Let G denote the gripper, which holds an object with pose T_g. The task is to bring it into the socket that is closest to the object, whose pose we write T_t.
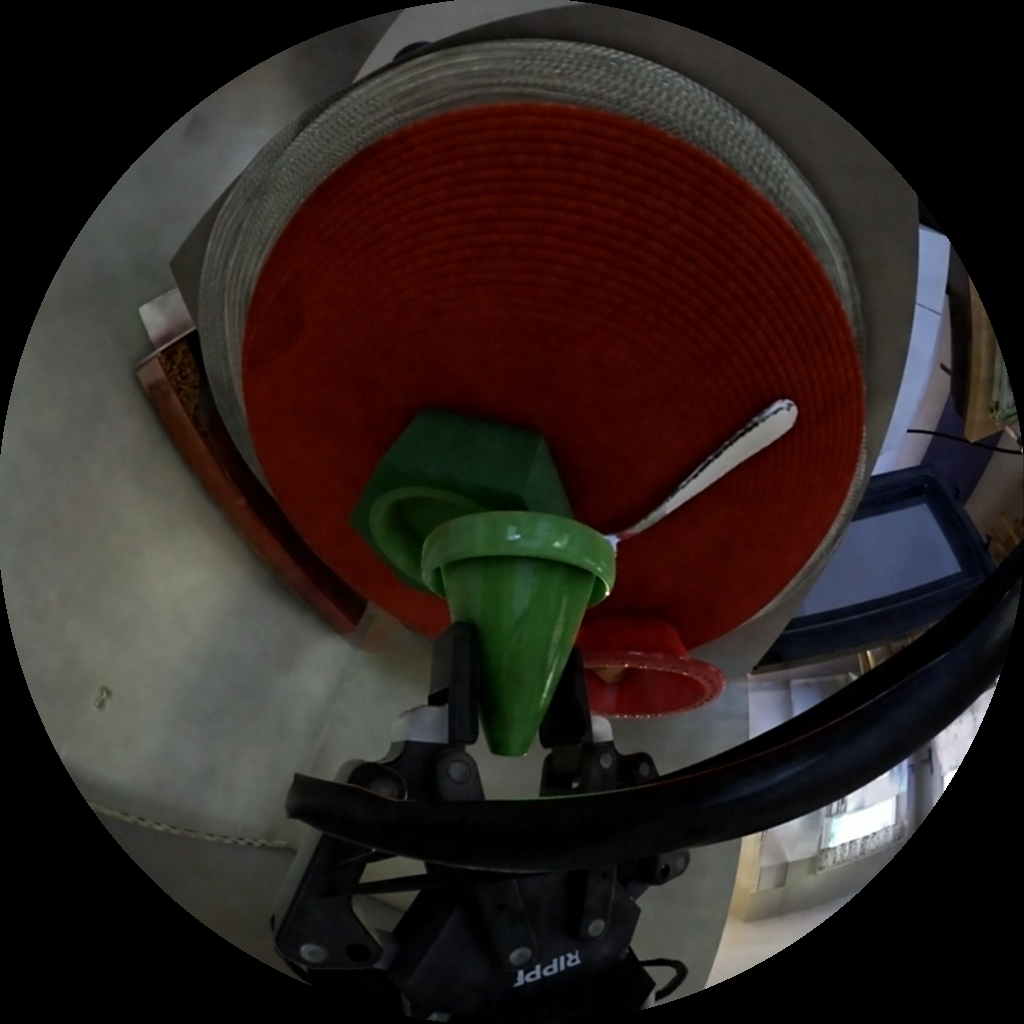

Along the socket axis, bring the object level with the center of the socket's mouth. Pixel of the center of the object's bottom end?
(525, 536)
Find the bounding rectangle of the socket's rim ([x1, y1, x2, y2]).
[378, 496, 524, 596]
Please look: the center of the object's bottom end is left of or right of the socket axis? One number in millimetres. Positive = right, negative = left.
+27.8
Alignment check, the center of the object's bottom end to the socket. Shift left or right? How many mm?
27.8 mm left
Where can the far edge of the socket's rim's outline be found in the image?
(440, 588)
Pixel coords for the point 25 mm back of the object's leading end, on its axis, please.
(515, 624)
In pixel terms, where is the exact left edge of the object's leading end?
(424, 544)
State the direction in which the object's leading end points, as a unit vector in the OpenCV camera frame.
[0.05, -0.85, 0.52]
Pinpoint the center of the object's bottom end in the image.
(518, 558)
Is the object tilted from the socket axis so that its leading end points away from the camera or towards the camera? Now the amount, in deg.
9° towards
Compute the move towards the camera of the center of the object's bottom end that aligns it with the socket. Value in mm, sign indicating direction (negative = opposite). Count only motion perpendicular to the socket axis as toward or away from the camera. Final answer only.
-31.4
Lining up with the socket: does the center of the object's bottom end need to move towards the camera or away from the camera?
Away
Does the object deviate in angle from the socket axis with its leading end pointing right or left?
Left
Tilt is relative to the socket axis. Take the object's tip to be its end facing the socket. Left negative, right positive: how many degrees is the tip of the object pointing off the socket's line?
-13°
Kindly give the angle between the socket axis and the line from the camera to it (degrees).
58
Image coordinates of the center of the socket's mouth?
(448, 553)
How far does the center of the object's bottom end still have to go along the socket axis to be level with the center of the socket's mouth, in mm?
10.9 mm
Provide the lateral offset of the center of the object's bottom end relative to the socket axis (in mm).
41.9
